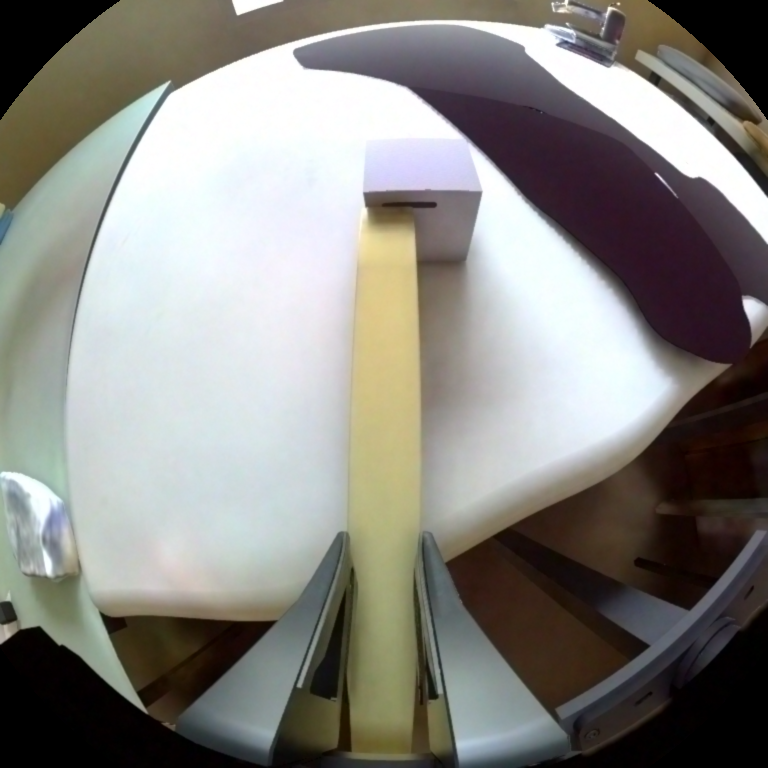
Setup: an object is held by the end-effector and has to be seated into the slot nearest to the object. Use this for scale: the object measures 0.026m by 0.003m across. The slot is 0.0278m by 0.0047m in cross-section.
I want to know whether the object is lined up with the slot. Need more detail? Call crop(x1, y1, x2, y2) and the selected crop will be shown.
crop(290, 190, 500, 400)
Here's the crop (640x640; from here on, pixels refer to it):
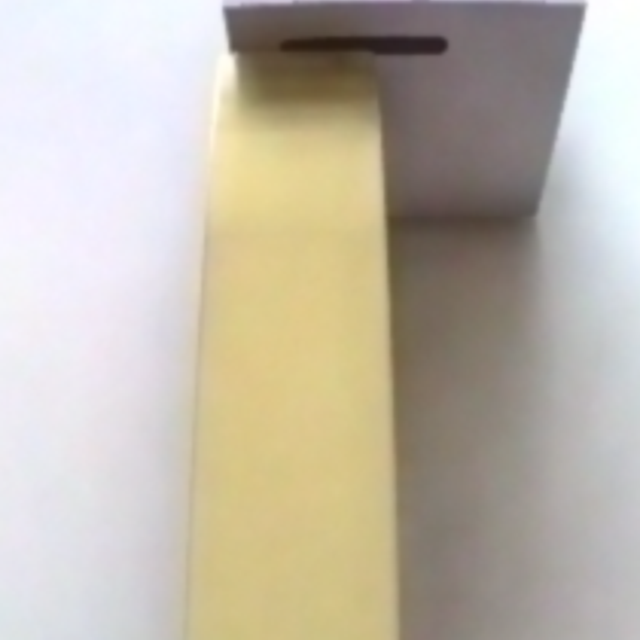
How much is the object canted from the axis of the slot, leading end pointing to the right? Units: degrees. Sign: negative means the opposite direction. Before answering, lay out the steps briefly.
Leading end at [296, 57]
50 mm back along its center line: [294, 304]
If it were straight, that would be at [299, 304]
The difference has a component of 4.8 px to the left
At about 7.25 px/mm, that's 4.8 / 7.25 = 0.7 mm
Its tail end leans asin(0.7 / 50) = 1° that way, so its leading end points to the right
So: 1
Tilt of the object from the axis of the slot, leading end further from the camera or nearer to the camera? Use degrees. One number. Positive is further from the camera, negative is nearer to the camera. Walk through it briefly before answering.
If it were straight, the object would be seen about 43° from end-on
It's seen about 43° from end-on
Its tail end leans 43 - 43 = 0°
So: 0
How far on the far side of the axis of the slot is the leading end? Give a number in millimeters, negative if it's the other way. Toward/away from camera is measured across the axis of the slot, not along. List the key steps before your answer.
Leading end at [296, 57], slot at [363, 46]
Gap along the axis ≈ 0.6 mm
Pushed straight in, it lands at [296, 55]
Its miss has a component of 6.9 px further from the camera
Scale that way ≈ 4.26 px/mm
Offset = 6.9 / 4.26 = 1.6 mm
So: 1.6
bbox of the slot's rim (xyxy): [279, 35, 448, 57]
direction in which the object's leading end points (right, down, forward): [0.01, -0.96, 0.27]
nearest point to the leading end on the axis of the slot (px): [364, 48]
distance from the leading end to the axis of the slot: 11.3 mm
